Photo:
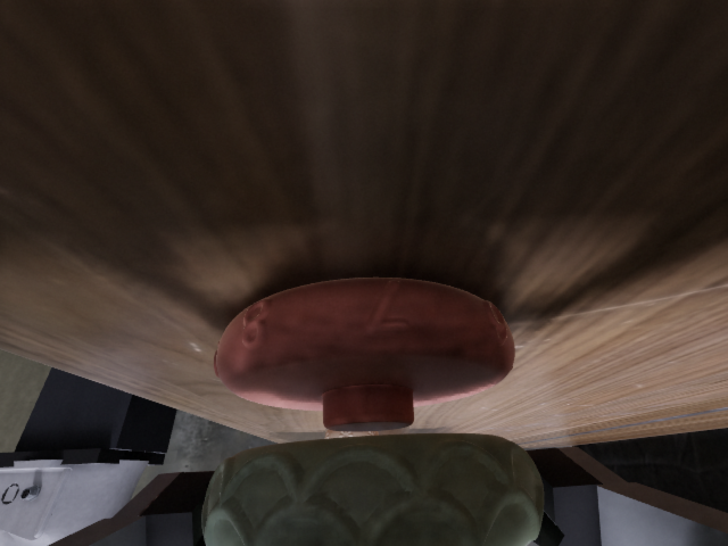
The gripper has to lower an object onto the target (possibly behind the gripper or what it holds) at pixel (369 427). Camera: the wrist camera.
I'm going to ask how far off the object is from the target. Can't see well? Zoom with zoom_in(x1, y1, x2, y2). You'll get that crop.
zoom_in(200, 96, 650, 546)
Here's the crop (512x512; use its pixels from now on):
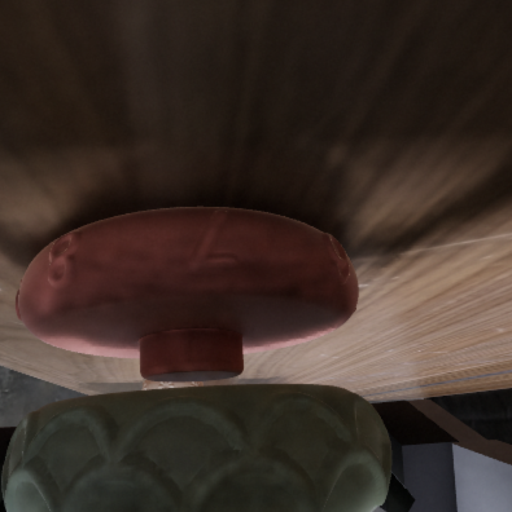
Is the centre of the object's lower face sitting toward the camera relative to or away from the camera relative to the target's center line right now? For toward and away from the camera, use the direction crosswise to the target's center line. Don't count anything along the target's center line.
Toward
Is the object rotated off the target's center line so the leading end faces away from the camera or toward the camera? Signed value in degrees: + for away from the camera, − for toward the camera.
0
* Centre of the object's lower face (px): (194, 399)
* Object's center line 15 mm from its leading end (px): (199, 492)
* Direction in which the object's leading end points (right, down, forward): [-0.05, -0.85, 0.52]
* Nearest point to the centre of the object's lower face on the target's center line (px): (193, 403)
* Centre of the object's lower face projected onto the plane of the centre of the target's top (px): (193, 368)
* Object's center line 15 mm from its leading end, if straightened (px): (198, 492)
